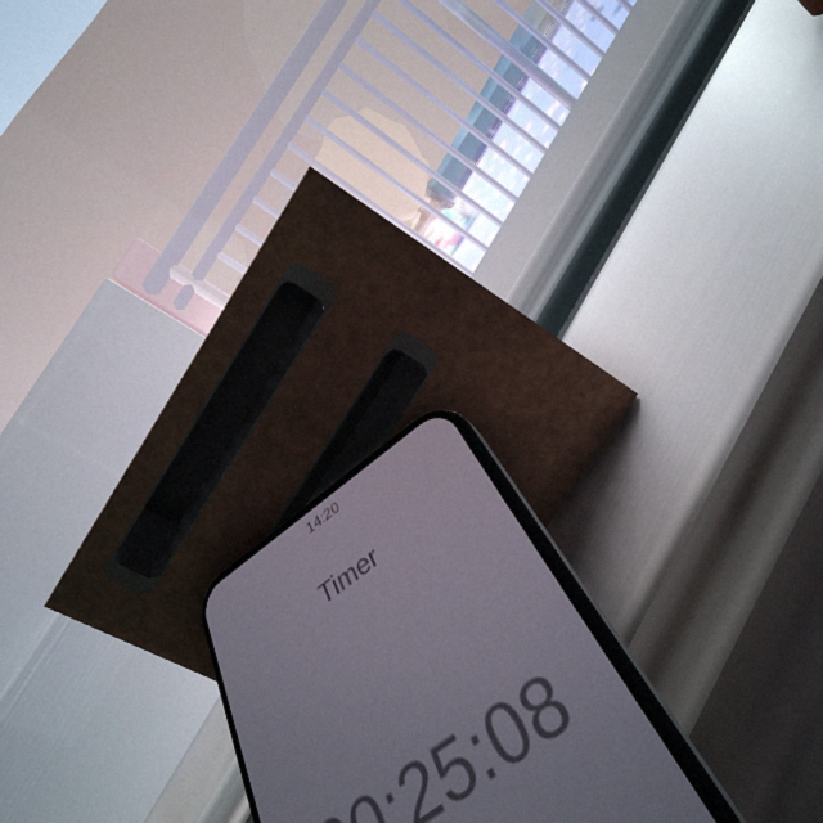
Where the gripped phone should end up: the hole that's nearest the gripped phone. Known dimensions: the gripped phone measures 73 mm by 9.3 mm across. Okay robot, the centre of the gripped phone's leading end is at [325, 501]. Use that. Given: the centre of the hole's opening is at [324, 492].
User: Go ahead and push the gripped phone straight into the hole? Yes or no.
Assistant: No. Swing the gripped phone's back end 12° left and 33° toward the camera, pivoting on its leading end. Roll it 14° counterclockwise, as seen from its back end. Move the gripped phone 0.001 m away from the camera. Then guide it straight in.
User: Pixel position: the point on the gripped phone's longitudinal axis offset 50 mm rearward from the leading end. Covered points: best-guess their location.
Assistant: [421, 716]
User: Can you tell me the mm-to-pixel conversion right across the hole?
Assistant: 4.4
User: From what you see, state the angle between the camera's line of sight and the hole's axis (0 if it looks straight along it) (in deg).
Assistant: 21°
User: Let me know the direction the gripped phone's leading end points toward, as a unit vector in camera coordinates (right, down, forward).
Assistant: [-0.41, -0.67, 0.61]
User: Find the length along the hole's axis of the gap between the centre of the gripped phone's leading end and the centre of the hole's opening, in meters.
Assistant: 0.008 m
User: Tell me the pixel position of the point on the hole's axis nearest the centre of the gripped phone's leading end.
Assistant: [326, 505]
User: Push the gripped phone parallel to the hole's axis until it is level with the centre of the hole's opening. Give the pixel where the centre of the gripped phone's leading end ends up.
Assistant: [323, 489]
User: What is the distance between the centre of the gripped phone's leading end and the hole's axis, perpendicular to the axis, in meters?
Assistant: 0.001 m
